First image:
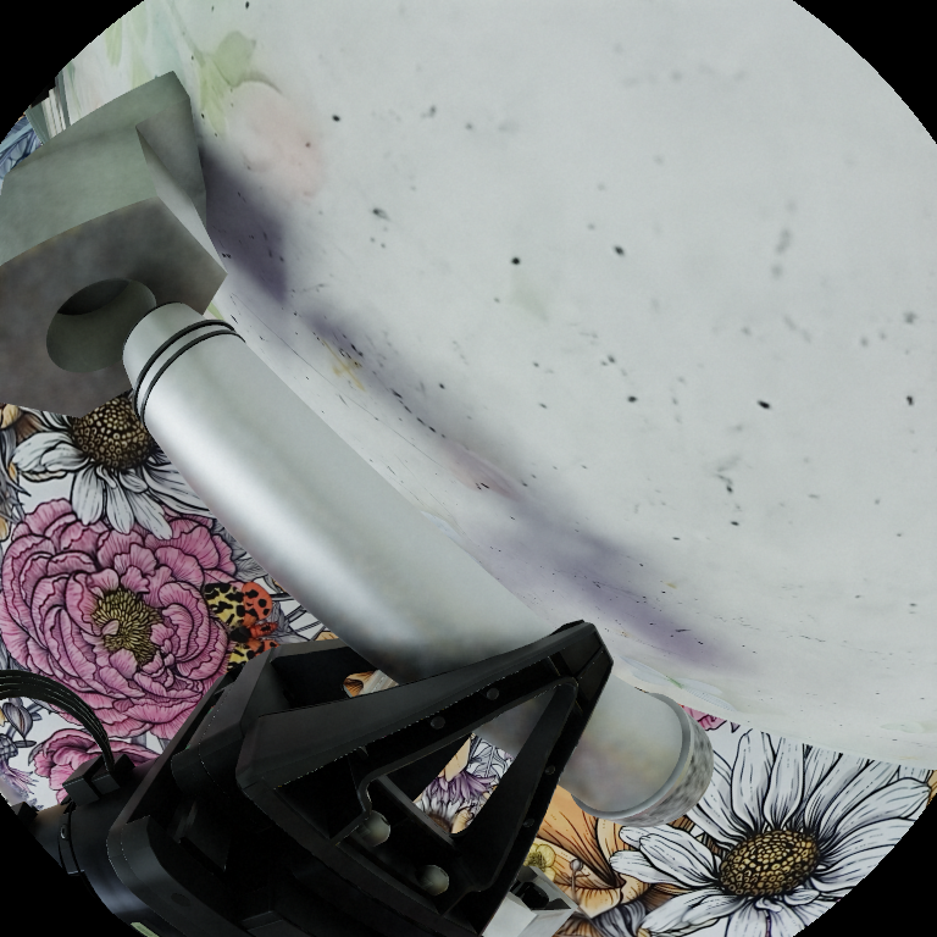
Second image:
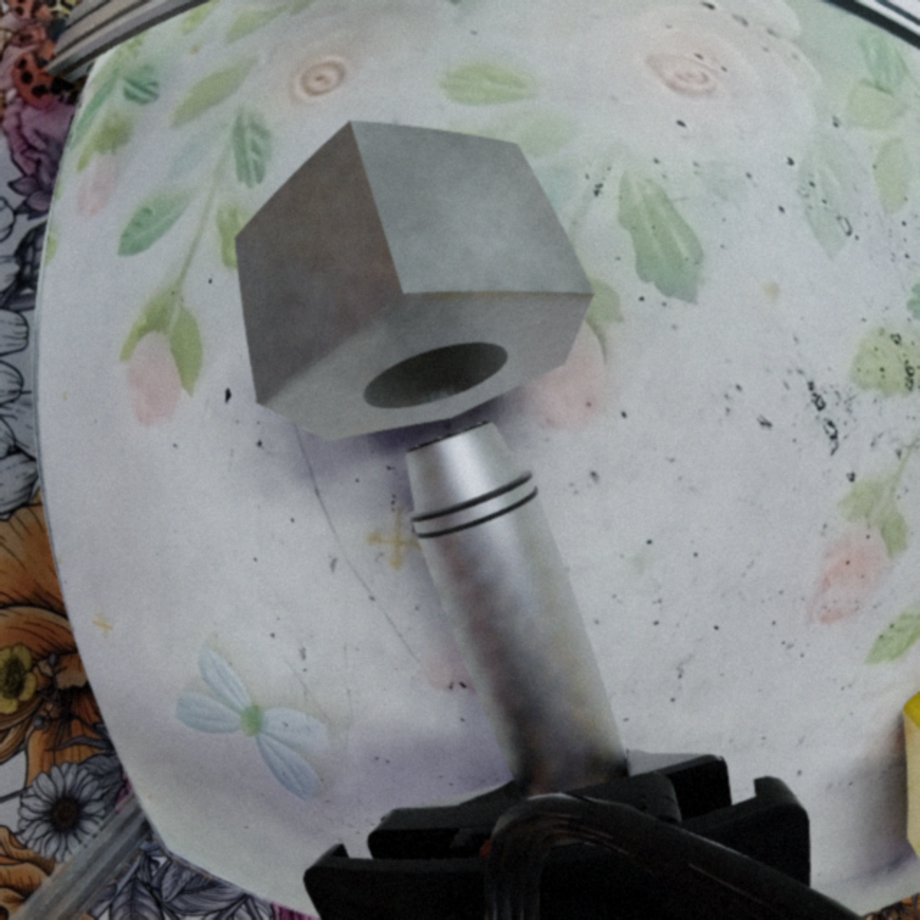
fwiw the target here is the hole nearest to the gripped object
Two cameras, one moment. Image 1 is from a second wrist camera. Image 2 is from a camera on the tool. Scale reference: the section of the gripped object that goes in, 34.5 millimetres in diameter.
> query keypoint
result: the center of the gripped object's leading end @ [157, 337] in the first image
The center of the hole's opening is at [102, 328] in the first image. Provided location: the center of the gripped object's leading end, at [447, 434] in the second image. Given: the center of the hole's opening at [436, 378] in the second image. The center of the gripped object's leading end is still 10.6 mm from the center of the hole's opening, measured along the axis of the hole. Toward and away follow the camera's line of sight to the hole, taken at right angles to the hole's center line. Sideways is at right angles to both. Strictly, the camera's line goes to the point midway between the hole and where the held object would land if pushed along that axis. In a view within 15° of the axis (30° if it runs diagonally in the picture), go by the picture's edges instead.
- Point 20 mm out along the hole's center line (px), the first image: [119, 383]
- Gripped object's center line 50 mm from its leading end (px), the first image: [264, 464]
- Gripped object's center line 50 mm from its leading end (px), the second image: [511, 607]
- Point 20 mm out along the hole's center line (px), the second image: [461, 459]
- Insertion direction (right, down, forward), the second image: [-0.30, -0.94, 0.15]
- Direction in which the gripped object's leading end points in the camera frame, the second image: [-0.34, -0.94, -0.05]
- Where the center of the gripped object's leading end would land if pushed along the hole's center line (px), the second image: [436, 397]
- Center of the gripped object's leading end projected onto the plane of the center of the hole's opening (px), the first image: [147, 311]

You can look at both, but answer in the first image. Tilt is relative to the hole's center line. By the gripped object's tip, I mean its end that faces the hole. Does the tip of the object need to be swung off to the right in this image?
Yes.

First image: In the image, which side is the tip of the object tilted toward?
Left

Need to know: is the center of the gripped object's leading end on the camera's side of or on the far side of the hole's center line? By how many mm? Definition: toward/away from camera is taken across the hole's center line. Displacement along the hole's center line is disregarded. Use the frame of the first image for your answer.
Far side, 2 mm

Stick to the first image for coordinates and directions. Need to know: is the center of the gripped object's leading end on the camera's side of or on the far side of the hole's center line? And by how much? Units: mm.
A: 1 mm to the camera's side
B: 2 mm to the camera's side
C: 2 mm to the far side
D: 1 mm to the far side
C

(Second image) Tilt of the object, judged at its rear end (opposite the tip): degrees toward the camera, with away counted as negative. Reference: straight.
-11°
